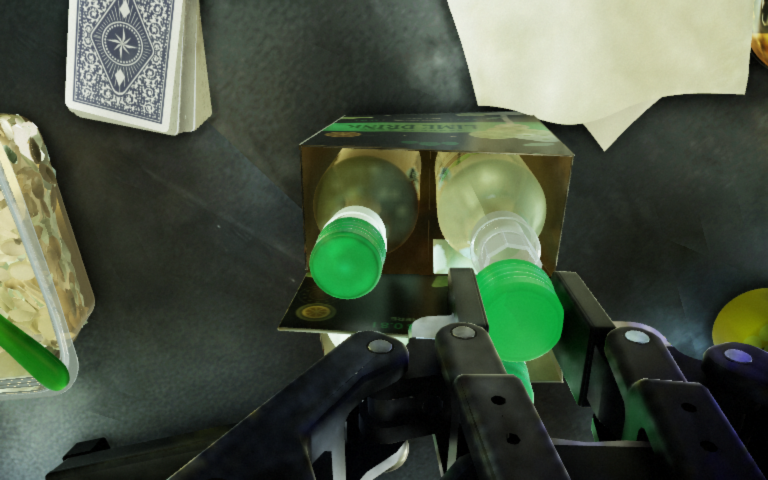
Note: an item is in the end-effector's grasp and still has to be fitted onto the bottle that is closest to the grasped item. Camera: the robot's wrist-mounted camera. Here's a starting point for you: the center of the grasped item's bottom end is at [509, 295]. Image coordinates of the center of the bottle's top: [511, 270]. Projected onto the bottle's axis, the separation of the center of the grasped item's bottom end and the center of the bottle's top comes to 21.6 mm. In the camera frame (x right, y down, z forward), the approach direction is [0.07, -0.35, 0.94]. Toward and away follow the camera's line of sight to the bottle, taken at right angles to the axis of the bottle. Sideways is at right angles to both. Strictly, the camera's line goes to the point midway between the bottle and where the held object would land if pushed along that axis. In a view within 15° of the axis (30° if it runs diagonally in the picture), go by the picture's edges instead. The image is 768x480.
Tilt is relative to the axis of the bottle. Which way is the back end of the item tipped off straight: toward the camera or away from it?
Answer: The back end is tipped away from the camera.
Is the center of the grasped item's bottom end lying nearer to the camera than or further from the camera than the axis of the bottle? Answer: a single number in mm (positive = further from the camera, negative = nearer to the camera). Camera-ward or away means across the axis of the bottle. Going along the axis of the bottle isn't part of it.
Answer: -2.5
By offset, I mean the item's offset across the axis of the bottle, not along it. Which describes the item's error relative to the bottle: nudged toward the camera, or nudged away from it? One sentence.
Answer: It's nudged toward the camera.
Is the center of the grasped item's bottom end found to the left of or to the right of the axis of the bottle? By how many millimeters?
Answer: Left, 3.2 mm
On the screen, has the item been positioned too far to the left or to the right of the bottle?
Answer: It has been positioned too far to the left.
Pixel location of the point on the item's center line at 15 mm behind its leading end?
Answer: [517, 320]
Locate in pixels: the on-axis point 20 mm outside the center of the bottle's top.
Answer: [521, 296]
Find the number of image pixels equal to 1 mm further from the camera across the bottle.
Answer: 2.7
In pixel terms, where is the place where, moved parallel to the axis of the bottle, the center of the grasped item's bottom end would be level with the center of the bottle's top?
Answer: [500, 267]
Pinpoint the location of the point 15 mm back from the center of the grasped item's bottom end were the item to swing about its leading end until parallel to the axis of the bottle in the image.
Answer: [516, 318]
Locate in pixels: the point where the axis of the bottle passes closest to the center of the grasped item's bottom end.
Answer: [521, 299]
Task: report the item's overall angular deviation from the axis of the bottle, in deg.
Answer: 2°
